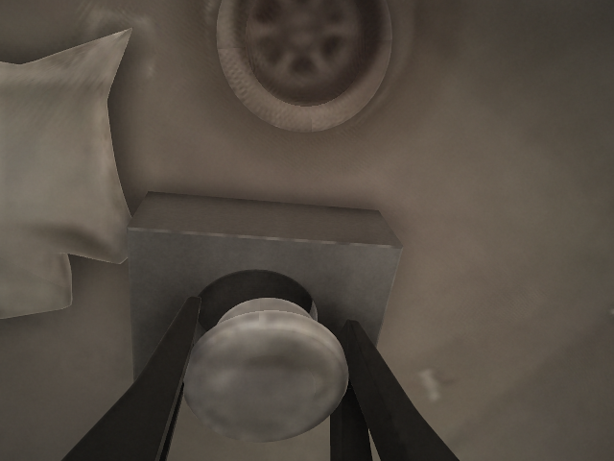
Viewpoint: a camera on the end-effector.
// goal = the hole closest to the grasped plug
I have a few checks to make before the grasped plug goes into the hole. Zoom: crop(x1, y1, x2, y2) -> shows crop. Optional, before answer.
crop(110, 201, 370, 461)
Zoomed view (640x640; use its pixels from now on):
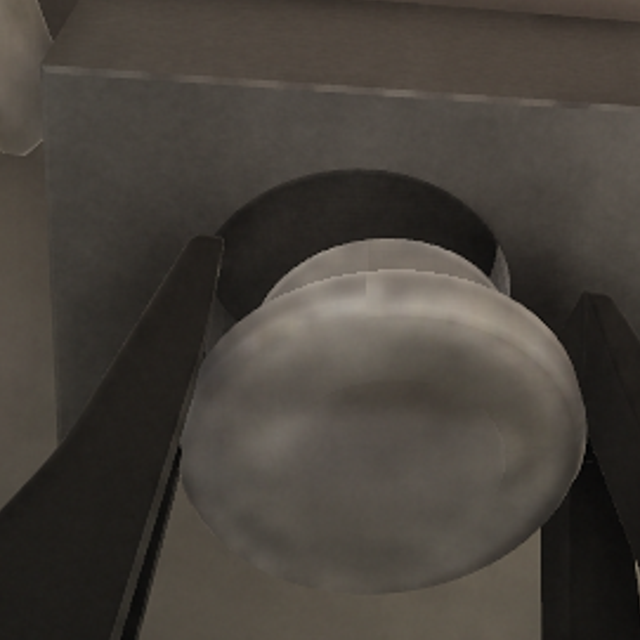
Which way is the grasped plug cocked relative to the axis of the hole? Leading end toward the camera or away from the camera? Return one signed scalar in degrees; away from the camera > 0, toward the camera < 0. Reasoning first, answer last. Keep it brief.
Leading end at [382, 343]
10 mm back along its center line: [385, 407]
If it were straight, that would be at [386, 406]
The difference has a component of 1.3 px away from the camera
At about 7.02 px/mm, that's 1.3 / 7.02 = 0.2 mm
Its back end leans asin(0.2 / 10) = 1° that way, so its leading end points toward the camera
=> -1
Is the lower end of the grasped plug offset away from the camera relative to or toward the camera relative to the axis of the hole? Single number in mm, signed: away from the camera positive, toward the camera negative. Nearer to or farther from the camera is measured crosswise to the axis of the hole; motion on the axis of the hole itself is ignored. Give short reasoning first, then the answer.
Leading end at [382, 343], hole at [353, 304]
Gap along the axis ≈ 4.1 mm
Pushed straight in, it lands at [381, 321]
Its miss has a component of 18.4 px away from the camera
Scale that way ≈ 6.69 px/mm
Offset = 18.4 / 6.69 = 2.8 mm
=> 2.8
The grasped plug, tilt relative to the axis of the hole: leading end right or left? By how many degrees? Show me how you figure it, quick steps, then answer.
Leading end at [382, 343]
10 mm back along its center line: [385, 407]
If it were straight, that would be at [386, 406]
The difference has a component of 0.8 px left
At about 9.32 px/mm, that's 0.8 / 9.32 = 0.1 mm
Its back end leans asin(0.1 / 10) = 1° that way, so its leading end points right
=> Right, 1°
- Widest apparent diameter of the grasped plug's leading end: 263 px
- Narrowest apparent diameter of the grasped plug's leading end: 201 px
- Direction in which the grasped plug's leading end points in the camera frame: [-0.11, -0.45, 0.88]
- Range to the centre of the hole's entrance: 12.6 cm
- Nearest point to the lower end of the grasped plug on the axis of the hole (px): [354, 326]
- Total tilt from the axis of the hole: 1°
